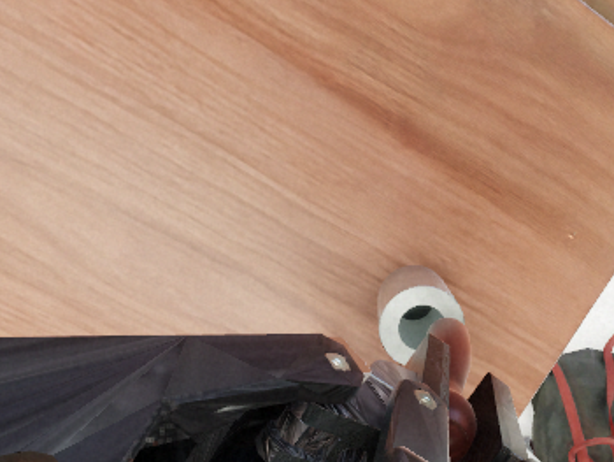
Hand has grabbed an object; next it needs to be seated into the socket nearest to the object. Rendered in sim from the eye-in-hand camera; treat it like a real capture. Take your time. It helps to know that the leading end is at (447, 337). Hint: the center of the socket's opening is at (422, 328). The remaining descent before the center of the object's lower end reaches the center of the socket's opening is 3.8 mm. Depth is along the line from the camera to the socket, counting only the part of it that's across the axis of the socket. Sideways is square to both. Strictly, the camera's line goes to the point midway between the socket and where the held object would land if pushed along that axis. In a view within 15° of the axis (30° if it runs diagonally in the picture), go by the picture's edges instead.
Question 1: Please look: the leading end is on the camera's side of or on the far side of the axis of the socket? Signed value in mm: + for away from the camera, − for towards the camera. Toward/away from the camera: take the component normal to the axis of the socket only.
6.5
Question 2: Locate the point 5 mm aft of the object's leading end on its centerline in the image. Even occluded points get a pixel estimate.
(447, 341)
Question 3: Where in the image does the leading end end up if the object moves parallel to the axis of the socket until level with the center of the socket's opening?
(446, 333)
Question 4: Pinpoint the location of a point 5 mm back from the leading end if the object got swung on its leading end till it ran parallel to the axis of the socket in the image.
(449, 341)
